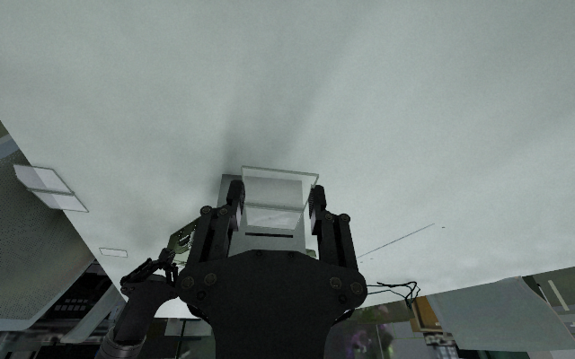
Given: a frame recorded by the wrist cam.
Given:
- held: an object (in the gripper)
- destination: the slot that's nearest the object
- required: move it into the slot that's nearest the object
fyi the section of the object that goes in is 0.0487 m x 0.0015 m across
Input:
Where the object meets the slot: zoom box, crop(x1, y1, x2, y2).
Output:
crop(210, 120, 330, 240)
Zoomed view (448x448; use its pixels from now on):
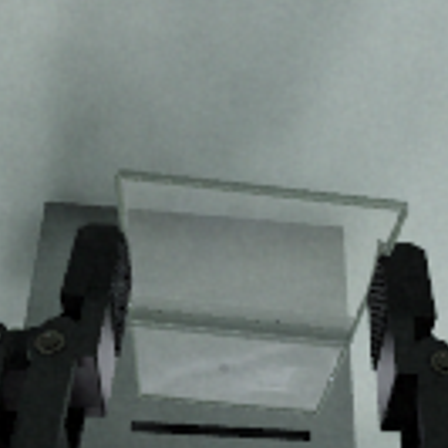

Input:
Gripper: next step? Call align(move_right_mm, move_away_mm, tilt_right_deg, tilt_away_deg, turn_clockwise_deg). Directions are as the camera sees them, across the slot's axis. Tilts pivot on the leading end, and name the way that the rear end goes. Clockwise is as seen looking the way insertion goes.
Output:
align(0.2, -2.5, 2, 5, -4)

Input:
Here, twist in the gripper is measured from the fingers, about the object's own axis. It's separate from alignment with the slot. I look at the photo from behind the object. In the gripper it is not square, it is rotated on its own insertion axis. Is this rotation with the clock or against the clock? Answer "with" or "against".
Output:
with

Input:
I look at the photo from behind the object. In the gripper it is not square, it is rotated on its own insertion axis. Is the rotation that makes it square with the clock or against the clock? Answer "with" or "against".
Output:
against
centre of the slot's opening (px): (221, 431)
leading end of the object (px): (229, 403)
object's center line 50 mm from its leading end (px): (241, 330)
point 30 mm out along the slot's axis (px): (234, 386)
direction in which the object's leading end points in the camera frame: [-0.11, 0.50, 0.86]
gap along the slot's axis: 13.6 mm
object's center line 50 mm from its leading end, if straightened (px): (254, 314)
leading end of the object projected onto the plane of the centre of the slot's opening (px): (223, 423)
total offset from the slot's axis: 2.5 mm
